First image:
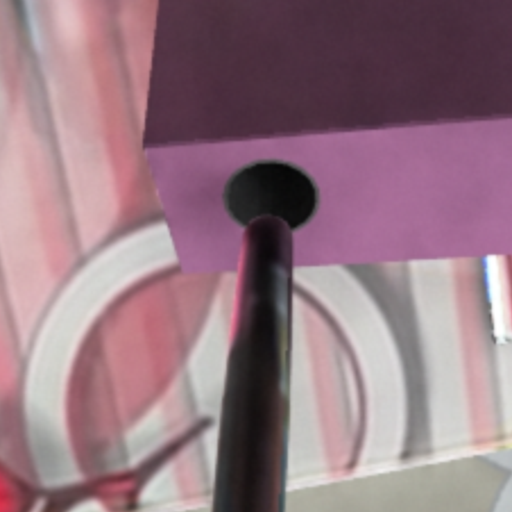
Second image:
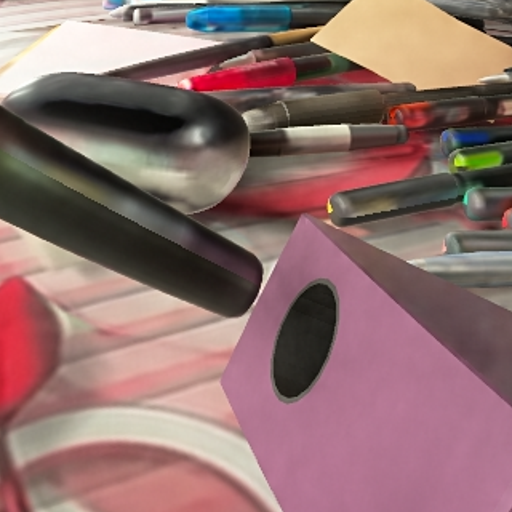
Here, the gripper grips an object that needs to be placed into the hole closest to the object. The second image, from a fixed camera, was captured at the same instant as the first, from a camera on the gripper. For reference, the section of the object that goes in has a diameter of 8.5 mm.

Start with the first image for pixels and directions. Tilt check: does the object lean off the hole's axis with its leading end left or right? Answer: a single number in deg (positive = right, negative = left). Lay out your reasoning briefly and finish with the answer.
Leading end at (268, 230)
30 mm back along its center line: (255, 411)
If it were straight, that would be at (258, 417)
The difference has a component of 3.2 px left
At about 7.6 px/mm, that's 3.2 / 7.6 = 0.4 mm
Its tail end leans asin(0.4 / 30) = 1° that way, so its leading end points right
Final answer: 1
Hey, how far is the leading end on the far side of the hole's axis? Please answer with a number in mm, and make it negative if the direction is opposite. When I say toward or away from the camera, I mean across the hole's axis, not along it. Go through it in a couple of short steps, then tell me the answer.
The first image: leading end at (268, 230), hole at (271, 199)
The second image: leading end at (251, 291), hole at (302, 339)
Let g be the gap along the axis, d the offset away from the first image's camera, and s the offset to the right in the first image
s ≈ -0.2 mm
In the first image it looks 3.9 mm out along the axis: 0.72 g + 0.69 d = 3.9
In the second image it looks -2.8 mm across the axis (down is positive): 0.9 d + 0.43 s = -2.8
Solving: g = 8.3 mm, d = -3.0 mm
Final answer: -3.0
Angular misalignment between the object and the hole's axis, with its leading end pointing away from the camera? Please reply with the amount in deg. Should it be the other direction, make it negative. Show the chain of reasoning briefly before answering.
Leading end at (268, 230)
30 mm back along its center line: (255, 411)
If it were straight, that would be at (258, 417)
The difference has a component of 6.3 px closer to the camera
At about 4.03 px/mm, that's 6.3 / 4.03 = 1.6 mm
Its tail end leans asin(1.6 / 30) = 3° that way, so its leading end points farther from the camera
Final answer: 3
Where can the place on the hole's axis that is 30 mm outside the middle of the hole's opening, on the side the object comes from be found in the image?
(261, 376)
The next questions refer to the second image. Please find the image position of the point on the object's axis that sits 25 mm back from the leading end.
(37, 183)
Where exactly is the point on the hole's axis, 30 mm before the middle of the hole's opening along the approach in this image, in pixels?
(49, 238)
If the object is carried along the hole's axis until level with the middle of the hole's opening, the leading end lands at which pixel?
(315, 317)
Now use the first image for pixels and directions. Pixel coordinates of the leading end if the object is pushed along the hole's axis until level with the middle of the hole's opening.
(271, 183)
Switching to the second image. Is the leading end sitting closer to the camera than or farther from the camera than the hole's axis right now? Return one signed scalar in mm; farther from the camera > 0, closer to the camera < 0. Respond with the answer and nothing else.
-1.1
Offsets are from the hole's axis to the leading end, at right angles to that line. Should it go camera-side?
No.
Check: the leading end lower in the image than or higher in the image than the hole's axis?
Higher
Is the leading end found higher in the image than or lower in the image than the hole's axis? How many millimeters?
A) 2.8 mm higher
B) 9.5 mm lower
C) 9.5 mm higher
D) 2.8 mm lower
A
